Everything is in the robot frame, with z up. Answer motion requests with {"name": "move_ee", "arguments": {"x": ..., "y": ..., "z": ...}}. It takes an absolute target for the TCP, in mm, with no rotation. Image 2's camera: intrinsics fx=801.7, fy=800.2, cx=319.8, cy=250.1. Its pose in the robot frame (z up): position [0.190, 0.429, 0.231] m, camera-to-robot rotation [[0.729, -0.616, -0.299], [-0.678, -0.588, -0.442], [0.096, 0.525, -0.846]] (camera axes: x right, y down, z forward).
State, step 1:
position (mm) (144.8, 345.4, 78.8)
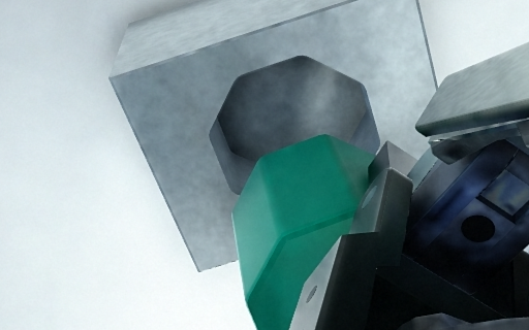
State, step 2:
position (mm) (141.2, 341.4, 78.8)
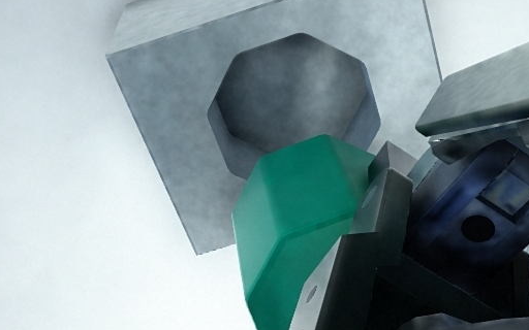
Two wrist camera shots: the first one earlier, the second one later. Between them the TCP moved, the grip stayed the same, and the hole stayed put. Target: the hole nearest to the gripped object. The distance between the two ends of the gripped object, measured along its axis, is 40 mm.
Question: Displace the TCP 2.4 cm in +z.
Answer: {"name": "move_ee", "arguments": {"x": 141.2, "y": 341.4, "z": 102.8}}
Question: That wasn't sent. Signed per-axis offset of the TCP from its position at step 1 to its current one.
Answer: (-3.6, -4.0, 0.0)
